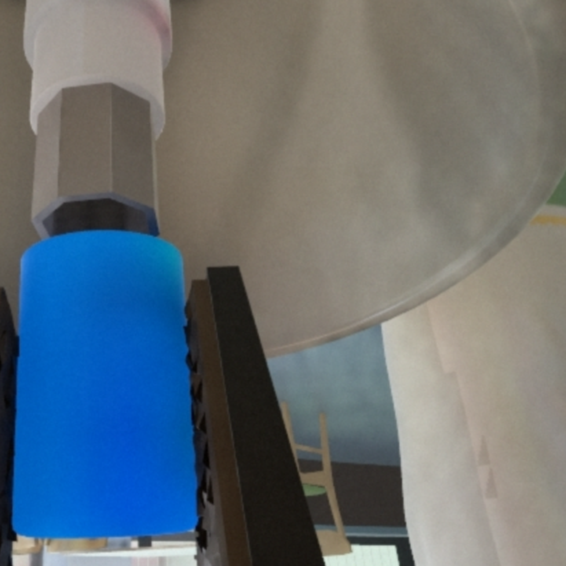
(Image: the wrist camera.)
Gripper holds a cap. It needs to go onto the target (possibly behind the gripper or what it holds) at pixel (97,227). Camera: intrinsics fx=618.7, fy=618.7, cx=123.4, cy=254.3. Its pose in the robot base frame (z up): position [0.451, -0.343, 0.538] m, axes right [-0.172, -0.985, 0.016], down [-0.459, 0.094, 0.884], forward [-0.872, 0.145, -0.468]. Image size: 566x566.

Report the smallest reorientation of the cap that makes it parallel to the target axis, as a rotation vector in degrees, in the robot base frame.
[0, 7, 0]
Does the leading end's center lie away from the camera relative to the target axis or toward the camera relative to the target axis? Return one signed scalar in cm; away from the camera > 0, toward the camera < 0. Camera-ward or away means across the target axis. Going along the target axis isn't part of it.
0.49
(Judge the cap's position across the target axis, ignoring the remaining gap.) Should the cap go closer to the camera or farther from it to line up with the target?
Closer
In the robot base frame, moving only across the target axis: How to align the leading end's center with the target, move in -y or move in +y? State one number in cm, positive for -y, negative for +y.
0.03
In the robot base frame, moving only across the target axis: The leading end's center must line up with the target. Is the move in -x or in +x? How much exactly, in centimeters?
+x, 0.50 cm
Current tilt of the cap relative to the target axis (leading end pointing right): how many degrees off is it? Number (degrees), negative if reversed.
-1
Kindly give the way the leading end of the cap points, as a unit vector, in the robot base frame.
[0.11, -0.01, -0.99]
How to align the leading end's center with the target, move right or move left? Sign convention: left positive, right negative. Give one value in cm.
0.07
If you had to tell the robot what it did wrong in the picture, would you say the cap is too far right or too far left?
I'd say it's too far right.
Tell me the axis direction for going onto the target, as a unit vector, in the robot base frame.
[0.00, 0.00, -1.00]
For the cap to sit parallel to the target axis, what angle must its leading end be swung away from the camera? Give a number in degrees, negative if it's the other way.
7
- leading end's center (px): (101, 261)
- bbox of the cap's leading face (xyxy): [21, 229, 182, 286]
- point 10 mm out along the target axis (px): (96, 290)
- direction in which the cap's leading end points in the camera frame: [-0.03, -0.93, 0.36]
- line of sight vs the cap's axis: 69°
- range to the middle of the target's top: 9.0 cm
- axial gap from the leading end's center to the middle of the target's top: 0.30 cm
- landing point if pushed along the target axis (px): (101, 244)
